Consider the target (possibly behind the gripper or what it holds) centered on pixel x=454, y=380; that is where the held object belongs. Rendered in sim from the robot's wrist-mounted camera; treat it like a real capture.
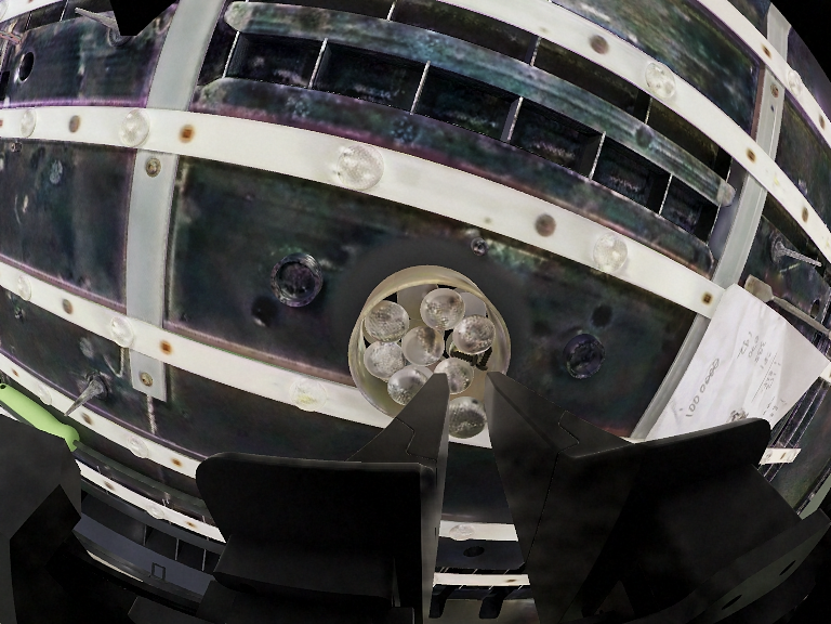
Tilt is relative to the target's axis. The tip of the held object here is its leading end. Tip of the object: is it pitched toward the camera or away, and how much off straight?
Away, 4°
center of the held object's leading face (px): (464, 416)
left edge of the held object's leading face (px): (440, 421)
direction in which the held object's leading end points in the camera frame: [0.03, -0.30, 0.95]
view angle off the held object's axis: 34°
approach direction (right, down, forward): [-0.03, -0.36, 0.93]
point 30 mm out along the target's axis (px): (466, 432)
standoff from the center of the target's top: 2.18 cm
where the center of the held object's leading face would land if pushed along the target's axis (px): (455, 381)
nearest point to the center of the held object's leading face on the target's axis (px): (462, 416)
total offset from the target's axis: 0.05 cm
